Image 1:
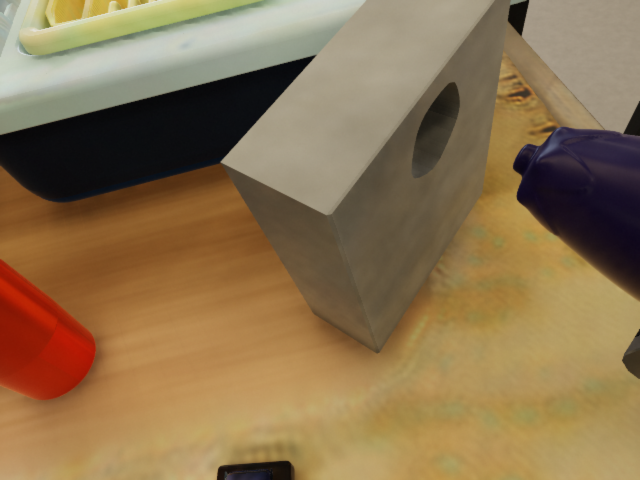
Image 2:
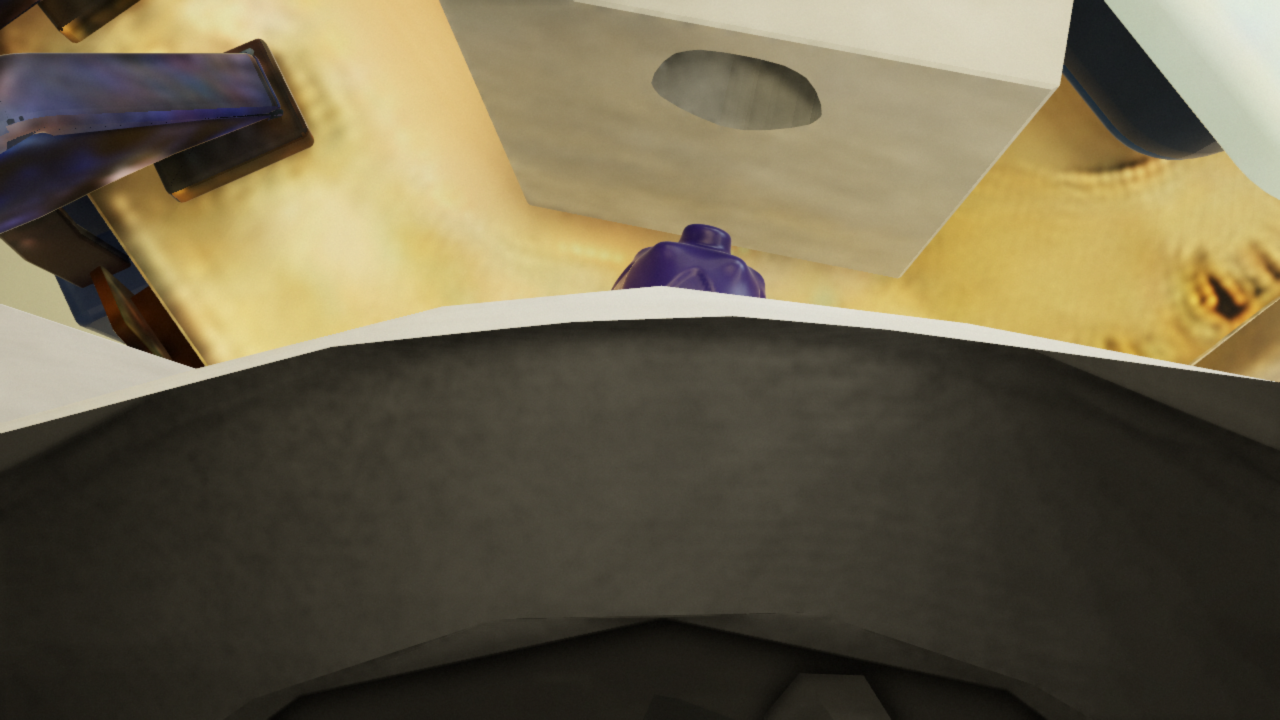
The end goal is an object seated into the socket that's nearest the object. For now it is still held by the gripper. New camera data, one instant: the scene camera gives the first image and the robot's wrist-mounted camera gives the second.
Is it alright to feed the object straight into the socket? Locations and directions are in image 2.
No. Swing the object's tail end 6° toward the camera, pivoting on its leading end. Shift the object 1.9 mm away from the camera. Then slide it straight in.
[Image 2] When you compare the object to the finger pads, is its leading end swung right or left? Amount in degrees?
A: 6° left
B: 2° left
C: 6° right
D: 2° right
A
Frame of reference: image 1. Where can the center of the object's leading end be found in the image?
[517, 155]
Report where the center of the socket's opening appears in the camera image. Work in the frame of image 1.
[436, 132]
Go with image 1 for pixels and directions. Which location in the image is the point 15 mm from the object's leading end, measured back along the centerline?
[579, 182]
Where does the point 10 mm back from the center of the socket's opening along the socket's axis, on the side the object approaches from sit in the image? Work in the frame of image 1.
[471, 145]
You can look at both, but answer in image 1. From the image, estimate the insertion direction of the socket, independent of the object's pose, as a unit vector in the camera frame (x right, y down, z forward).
[-0.79, -0.42, 0.44]
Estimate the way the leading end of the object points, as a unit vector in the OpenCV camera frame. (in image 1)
[-0.80, -0.49, 0.35]
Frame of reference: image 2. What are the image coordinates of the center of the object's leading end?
[709, 226]
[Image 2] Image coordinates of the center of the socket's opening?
[736, 93]
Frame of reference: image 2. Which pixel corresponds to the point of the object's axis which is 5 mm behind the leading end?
[701, 260]
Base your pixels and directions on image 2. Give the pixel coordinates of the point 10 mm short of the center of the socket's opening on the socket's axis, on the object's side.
[723, 156]
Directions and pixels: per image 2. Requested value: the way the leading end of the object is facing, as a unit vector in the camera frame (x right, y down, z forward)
[0.23, -0.97, 0.05]
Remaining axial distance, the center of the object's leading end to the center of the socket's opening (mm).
21.5 mm
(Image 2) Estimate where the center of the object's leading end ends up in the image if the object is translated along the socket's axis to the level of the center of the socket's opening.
[739, 88]
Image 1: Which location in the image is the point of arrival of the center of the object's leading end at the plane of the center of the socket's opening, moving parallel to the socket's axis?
[436, 127]
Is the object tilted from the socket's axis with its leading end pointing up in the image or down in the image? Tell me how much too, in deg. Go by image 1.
5° up
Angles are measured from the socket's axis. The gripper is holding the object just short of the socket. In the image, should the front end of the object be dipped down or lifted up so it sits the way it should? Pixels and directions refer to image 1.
down
